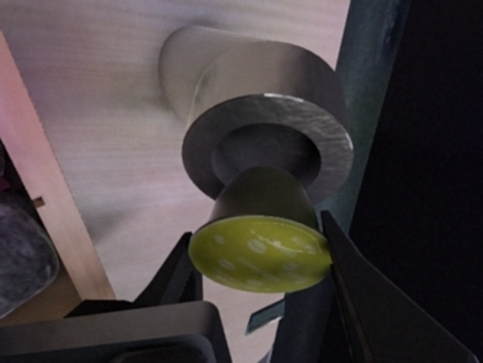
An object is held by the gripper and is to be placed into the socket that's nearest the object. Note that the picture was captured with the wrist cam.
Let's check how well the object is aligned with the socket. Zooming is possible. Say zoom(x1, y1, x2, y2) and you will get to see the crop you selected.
zoom(130, 70, 390, 330)
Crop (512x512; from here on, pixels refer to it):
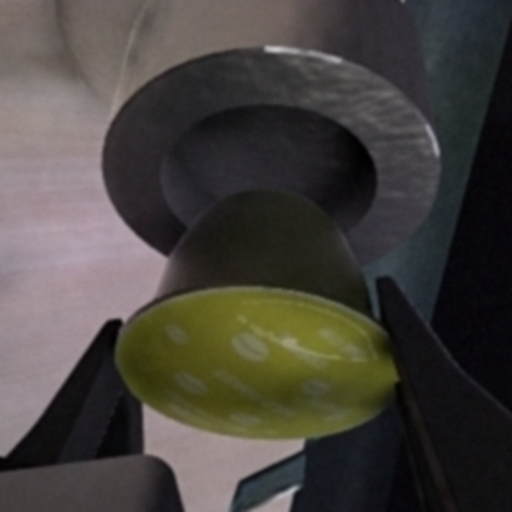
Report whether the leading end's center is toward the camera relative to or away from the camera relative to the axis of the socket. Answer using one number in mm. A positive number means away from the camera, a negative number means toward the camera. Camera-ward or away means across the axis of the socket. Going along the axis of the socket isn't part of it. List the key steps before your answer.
Leading end at (265, 231), socket at (267, 186)
Gap along the axis ≈ 5.1 mm
Pushed straight in, it lands at (266, 214)
Its miss has a component of 27.3 px away from the camera
Scale that way ≈ 3.14 px/mm
Offset = 27.3 / 3.14 = 8.7 mm
Final answer: 8.7
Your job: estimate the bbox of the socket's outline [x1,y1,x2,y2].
[160, 104, 377, 253]
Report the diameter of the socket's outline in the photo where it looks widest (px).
217 px
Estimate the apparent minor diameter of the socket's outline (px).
149 px
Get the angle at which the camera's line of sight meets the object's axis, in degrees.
49 degrees
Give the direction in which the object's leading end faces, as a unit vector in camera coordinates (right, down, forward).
[0.08, -0.74, 0.66]
